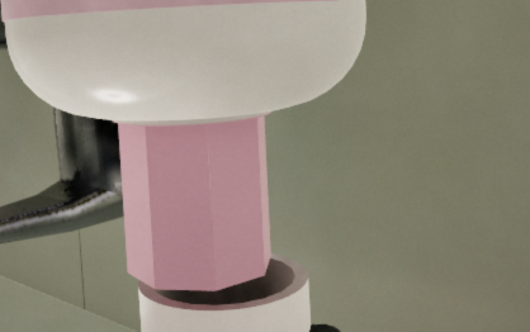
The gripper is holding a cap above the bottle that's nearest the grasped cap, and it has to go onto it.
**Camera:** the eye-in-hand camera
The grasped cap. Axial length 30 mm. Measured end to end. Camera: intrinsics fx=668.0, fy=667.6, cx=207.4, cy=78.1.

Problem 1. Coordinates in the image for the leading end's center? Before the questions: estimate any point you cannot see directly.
(222, 276)

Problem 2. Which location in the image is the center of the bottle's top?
(201, 264)

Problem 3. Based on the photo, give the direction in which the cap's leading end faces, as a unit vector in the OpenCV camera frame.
[-0.06, -1.00, -0.05]

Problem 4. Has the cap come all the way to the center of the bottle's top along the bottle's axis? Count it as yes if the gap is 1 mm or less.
no

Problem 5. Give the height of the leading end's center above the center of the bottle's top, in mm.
4.7 mm

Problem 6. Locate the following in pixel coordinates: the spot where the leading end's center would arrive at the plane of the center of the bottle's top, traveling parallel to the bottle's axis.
(221, 244)

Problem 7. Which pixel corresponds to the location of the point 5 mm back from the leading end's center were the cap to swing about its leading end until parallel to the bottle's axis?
(224, 311)

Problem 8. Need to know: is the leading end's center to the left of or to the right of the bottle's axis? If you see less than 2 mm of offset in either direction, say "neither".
right

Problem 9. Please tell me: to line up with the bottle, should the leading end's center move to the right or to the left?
left

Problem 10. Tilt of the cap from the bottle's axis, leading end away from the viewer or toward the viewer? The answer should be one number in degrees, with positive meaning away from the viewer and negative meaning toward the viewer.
+1

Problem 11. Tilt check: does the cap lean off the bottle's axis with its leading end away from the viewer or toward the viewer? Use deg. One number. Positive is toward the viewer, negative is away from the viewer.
-1

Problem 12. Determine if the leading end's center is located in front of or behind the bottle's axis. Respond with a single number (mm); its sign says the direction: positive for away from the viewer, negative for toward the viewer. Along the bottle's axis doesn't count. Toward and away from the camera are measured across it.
+7.6

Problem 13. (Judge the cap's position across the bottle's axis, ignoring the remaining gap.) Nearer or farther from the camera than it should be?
farther
